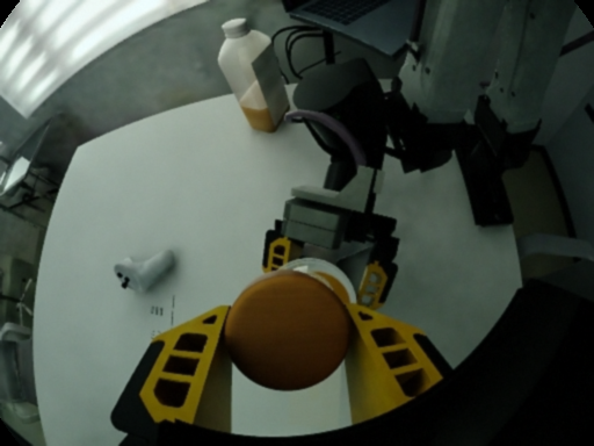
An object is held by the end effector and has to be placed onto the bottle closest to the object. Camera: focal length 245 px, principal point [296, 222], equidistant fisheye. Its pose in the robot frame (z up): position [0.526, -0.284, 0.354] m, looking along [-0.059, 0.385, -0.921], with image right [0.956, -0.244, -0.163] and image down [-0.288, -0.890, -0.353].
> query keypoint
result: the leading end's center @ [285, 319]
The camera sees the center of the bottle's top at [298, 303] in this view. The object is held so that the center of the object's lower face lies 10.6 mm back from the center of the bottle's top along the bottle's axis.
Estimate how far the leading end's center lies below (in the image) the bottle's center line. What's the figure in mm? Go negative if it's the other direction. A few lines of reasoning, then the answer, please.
Leading end at [285, 319], bottle at [298, 303]
Gap along the axis ≈ 10.6 mm
Pushed straight on, it lands at [289, 319]
Its miss has a component of 16.1 px toward the bottom of the picture
Scale that way ≈ 1.89 px/mm
Offset = 16.1 / 1.89 = 8.5 mm
Answer: 8.5
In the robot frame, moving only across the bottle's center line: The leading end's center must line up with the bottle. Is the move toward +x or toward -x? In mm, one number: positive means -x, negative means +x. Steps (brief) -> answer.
Move to the right ≈ 4.8 mm, along [0.97, -0.25, 0.00]
Move toward the bottom of the picture ≈ -8.5 mm, along [-0.25, -0.97, 0.00]
x: 4.8 × 0.97 + -8.5 × -0.25 = 6.8 mm
Answer: -6.8
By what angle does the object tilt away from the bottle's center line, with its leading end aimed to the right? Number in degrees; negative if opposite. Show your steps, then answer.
Leading end at [285, 319]
20 mm back along its center line: [288, 333]
If it were straight, that would be at [275, 321]
The difference has a component of 12.5 px to the right
At about 2.45 px/mm, that's 12.5 / 2.45 = 5.1 mm
Its back end leans asin(5.1 / 20) = 15° that way, so its leading end points to the left
Answer: -15
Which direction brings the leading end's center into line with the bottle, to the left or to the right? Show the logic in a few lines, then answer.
Leading end at [285, 319], bottle at [298, 303]
Gap along the axis ≈ 10.6 mm
Pushed straight on, it lands at [289, 319]
Its miss has a component of 9.1 px to the left
Scale that way ≈ 1.9 px/mm
Offset = 9.1 / 1.9 = 4.8 mm
Answer: Right
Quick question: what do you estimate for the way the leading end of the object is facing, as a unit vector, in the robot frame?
[-0.18, 0.31, -0.93]
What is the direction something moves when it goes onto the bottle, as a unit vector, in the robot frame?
[0.00, 0.00, -1.00]
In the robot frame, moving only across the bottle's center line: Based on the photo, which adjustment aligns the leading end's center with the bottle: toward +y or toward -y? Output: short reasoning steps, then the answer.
Move to the right ≈ 4.8 mm, along [0.97, -0.25, 0.00]
Move toward the bottom of the picture ≈ -8.5 mm, along [-0.25, -0.97, 0.00]
y: 4.8 × -0.25 + -8.5 × -0.97 = 7.0 mm
Answer: +y
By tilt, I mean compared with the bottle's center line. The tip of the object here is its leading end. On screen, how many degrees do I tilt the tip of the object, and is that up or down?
15°, down
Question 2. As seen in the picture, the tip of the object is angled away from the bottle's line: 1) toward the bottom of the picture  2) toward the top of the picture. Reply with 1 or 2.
2
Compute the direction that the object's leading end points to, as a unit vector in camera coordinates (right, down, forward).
[-0.10, 0.10, 0.99]
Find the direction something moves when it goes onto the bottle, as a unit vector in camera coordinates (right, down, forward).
[0.16, 0.35, 0.92]
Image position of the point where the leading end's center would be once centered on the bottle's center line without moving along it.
[295, 302]
